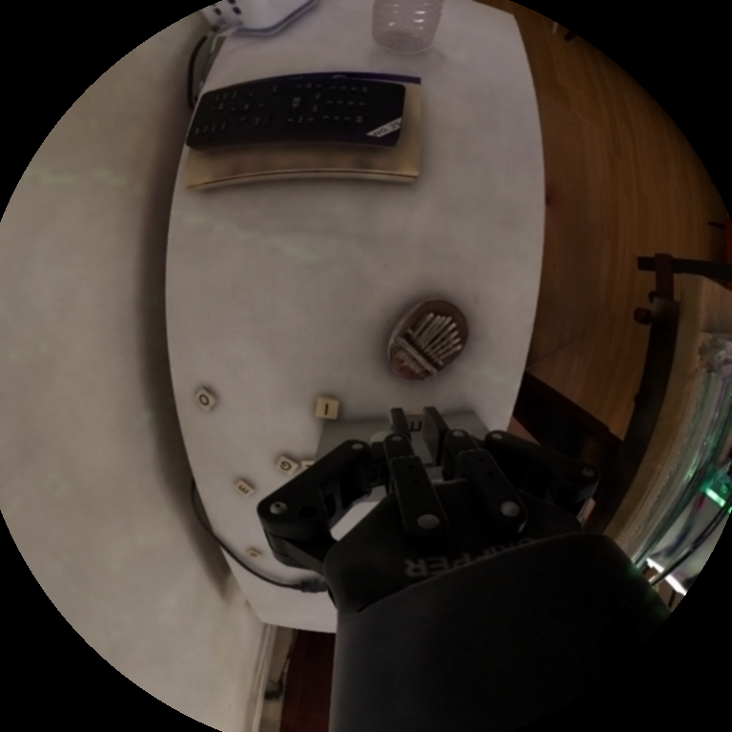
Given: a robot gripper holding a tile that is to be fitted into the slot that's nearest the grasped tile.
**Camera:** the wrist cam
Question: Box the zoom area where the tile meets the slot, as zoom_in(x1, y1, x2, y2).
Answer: zoom_in(370, 390, 470, 490)
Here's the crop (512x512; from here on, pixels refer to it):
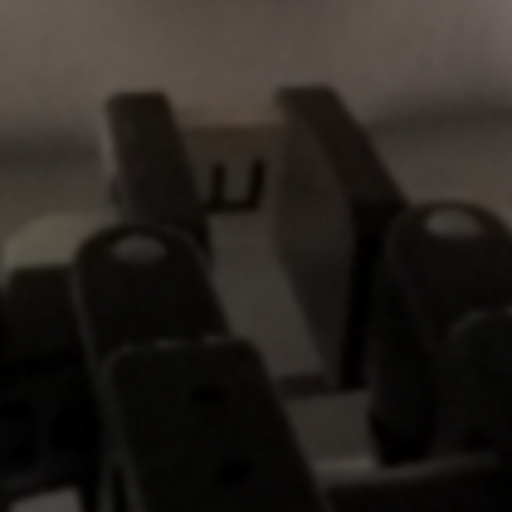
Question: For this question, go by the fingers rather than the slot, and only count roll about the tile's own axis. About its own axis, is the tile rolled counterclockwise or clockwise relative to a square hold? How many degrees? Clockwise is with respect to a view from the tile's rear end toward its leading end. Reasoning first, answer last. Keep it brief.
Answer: Across its leading end, its midline runs from [133, 240] to [282, 233]
Square in the fingers, that would run from [133, 241] to [282, 232]
So it's rolled about 0°
Final answer: 0°
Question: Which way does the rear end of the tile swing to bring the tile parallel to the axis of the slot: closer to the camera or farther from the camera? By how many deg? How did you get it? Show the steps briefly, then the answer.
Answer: Leading end at [208, 237]
10 mm back along its center line: [214, 176]
If it were straight, that would be at [208, 169]
The difference has a component of 5.9 px closer to the camera
At about 4.0 px/mm, that's 5.9 / 4.0 = 1.5 mm
Its rear end leans asin(1.5 / 10) = 9° that way, so its leading end points farther from the camera
Final answer: 9° farther
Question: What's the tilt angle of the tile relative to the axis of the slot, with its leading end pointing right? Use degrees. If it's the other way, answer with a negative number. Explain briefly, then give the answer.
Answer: Leading end at [208, 237]
10 mm back along its center line: [214, 176]
If it were straight, that would be at [208, 169]
The difference has a component of 6.0 px right
At about 8.06 px/mm, that's 6.0 / 8.06 = 0.7 mm
Its rear end leans asin(0.7 / 10) = 4° that way, so its leading end points left
Final answer: -4
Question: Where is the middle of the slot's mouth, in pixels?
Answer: [289, 387]
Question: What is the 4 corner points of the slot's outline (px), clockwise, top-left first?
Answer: [214, 383], [355, 367], [365, 390], [221, 407]
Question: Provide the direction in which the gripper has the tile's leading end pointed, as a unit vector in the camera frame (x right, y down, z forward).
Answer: [0.02, 0.90, 0.44]
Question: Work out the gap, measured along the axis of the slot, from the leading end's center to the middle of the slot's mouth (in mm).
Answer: 24.5
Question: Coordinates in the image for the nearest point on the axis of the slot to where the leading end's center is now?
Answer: [297, 237]
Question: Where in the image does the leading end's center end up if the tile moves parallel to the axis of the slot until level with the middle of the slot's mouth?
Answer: [206, 386]
